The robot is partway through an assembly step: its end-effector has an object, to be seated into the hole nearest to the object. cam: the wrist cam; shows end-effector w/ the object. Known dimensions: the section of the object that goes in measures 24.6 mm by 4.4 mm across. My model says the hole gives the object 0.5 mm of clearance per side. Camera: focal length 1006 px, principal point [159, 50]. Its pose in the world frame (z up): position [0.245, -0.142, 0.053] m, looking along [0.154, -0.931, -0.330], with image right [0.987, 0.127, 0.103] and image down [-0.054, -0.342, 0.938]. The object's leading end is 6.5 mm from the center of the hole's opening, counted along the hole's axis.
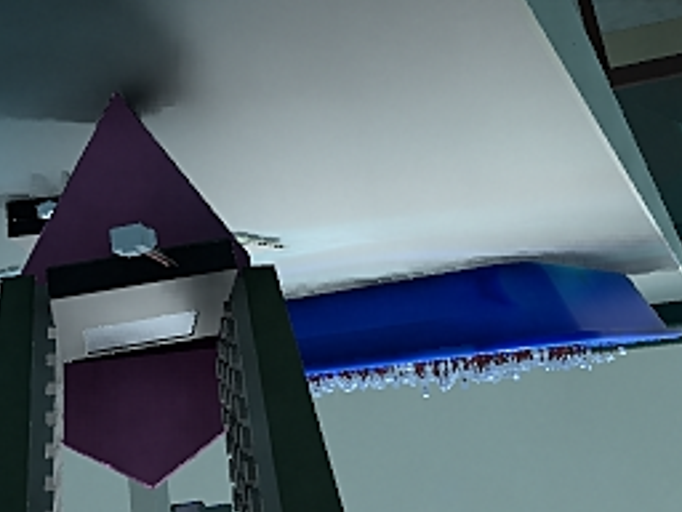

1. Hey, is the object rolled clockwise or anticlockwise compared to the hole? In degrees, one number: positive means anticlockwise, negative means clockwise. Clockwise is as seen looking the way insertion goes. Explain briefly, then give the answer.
Across its leading end, its midline runs from [58, 348] to [214, 320]
Matched to the hole, that would run from [57, 341] to [215, 326]
So it's rolled about 5° anticlockwise
=> +5
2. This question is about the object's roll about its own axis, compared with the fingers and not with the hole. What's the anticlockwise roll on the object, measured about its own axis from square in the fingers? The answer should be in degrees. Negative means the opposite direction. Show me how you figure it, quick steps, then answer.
Across its leading end, its midline runs from [58, 348] to [214, 320]
Square in the fingers, that would run from [57, 338] to [216, 330]
So it's rolled about 7° anticlockwise
=> +7
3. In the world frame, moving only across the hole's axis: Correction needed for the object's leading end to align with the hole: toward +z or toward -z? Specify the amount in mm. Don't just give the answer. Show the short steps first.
Move to the right ≈ -0.3 mm, along [0.98, 0.19, 0.10]
Move toward the bottom of the picture ≈ 0.3 mm, along [-0.10, -0.02, 0.99]
z: -0.3 × 0.1 + 0.3 × 0.99 = 0.3 mm
=> 0.3 mm +z
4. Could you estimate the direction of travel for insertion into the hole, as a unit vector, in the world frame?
[0.19, -0.98, 0.00]
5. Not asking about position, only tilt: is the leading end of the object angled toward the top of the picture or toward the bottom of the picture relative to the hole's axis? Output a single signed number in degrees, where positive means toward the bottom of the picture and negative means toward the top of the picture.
+12
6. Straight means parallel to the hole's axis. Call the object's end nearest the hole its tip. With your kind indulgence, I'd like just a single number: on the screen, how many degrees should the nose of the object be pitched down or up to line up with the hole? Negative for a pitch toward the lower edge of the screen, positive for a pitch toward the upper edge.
+12°
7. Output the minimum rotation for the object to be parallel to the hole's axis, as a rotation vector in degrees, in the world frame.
[12, 2, 7]
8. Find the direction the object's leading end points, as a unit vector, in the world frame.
[0.07, -0.98, 0.20]
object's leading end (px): [137, 334]
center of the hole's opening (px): [138, 338]
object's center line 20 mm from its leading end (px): [140, 293]
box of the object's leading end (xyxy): [56, 306, 217, 362]
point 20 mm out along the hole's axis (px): [127, 330]
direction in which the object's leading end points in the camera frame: [-0.04, 0.52, 0.85]
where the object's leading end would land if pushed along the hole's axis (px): [140, 336]
